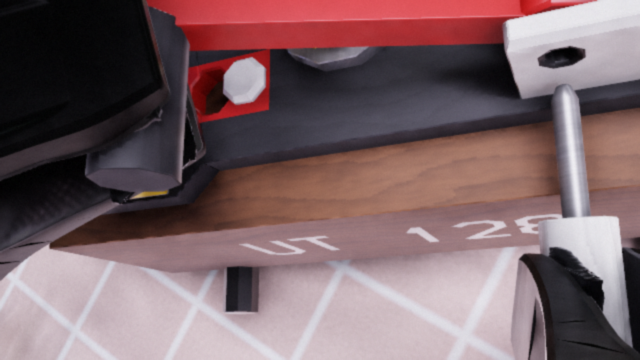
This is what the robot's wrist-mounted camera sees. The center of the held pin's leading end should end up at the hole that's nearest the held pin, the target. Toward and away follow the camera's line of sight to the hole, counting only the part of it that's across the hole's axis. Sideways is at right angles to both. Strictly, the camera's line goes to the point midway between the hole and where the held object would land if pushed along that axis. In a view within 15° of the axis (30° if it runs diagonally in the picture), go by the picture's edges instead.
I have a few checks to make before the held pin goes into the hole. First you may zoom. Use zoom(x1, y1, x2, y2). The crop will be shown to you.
zoom(350, 0, 640, 290)
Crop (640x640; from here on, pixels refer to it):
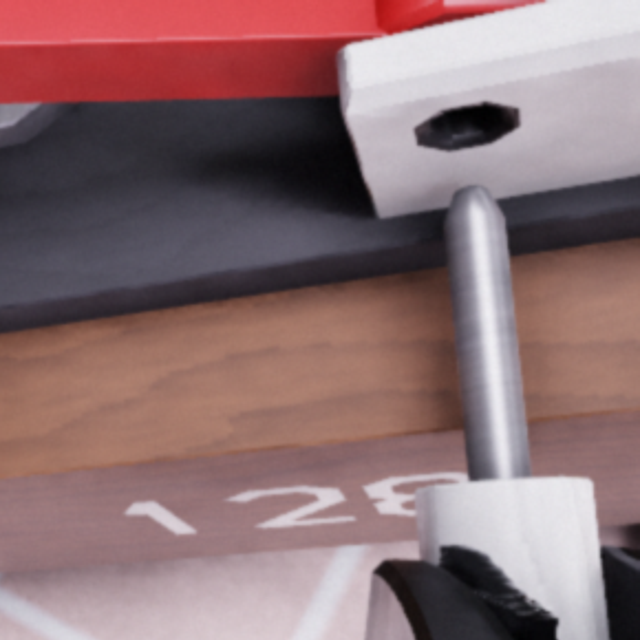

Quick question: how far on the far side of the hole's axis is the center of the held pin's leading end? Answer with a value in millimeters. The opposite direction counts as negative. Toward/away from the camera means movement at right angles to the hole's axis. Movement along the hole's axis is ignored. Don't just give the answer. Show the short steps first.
Leading end at (470, 188), hole at (466, 126)
Gap along the axis ≈ 1.2 mm
Pushed straight in, it lands at (468, 176)
Its miss has a component of 48.9 px away from the camera
Scale that way ≈ 4.92 px/mm
Offset = 48.9 / 4.92 = 9.9 mm
So: 9.9

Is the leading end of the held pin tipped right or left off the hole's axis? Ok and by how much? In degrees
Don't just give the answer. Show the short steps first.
Leading end at (470, 188)
30 mm back along its center line: (505, 529)
If it were straight, that would be at (513, 523)
The difference has a component of 9.6 px left
At about 12.98 px/mm, that's 9.6 / 12.98 = 0.7 mm
Its tail end leans asin(0.7 / 30) = 1° that way, so its leading end points right
So: 1 degree right

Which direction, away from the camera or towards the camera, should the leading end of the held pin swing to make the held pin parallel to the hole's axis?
Away
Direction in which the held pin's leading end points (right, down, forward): [-0.04, -0.99, 0.15]
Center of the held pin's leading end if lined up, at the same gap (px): (468, 140)
